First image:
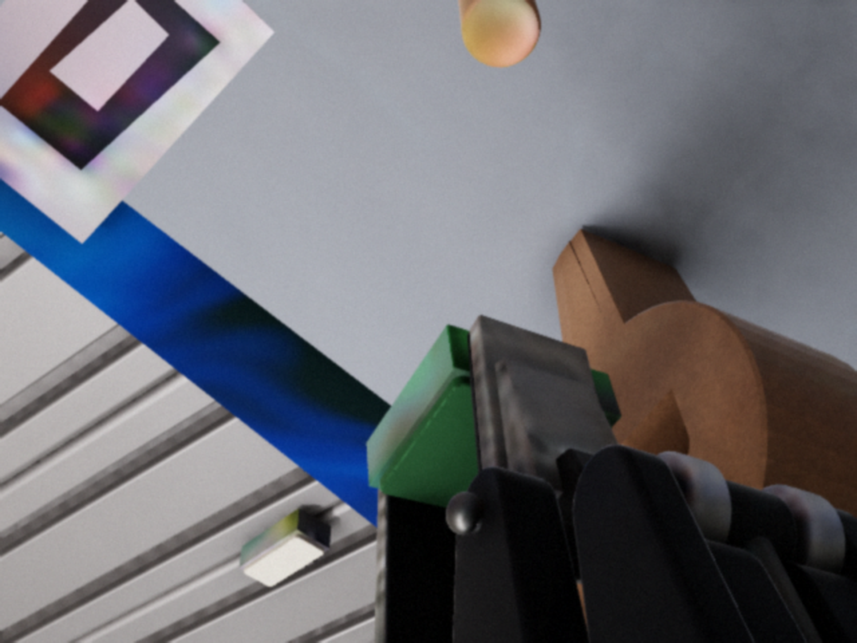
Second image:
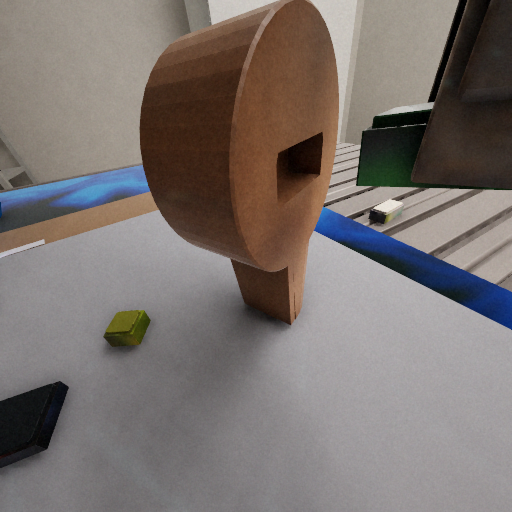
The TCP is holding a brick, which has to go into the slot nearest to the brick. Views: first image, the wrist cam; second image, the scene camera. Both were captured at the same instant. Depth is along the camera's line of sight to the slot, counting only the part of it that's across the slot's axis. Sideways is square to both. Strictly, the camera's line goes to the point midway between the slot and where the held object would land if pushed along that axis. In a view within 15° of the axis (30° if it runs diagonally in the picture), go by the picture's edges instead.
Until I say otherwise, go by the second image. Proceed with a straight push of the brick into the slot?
Not yet. Tilt the brick's tail end 4° down in the image, pivoting on its leading end. Shift the brick 7 mm down in the image and 10 mm farther from the camera. Then slide it straight in.

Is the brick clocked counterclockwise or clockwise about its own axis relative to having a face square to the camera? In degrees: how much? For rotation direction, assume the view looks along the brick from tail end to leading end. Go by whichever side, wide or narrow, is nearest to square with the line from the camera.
7° counterclockwise
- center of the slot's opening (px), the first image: (628, 475)
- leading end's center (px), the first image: (566, 454)
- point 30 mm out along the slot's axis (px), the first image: (496, 433)
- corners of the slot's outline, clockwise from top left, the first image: (671, 388), (693, 448), (586, 558), (573, 497)
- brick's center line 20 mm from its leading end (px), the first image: (468, 429)
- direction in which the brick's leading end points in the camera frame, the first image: [0.89, 0.28, 0.37]
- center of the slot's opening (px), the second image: (303, 166)
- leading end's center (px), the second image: (375, 141)
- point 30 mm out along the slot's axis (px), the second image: (409, 173)
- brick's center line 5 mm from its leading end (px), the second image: (400, 139)
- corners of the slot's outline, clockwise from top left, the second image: (275, 153), (323, 130), (320, 174), (277, 209)
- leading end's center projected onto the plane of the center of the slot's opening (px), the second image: (292, 141)
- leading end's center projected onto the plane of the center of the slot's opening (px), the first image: (663, 485)

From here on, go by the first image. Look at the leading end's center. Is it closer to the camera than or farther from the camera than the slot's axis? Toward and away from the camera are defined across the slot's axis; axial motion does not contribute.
closer

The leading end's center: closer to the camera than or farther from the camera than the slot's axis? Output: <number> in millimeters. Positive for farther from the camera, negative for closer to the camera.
-12
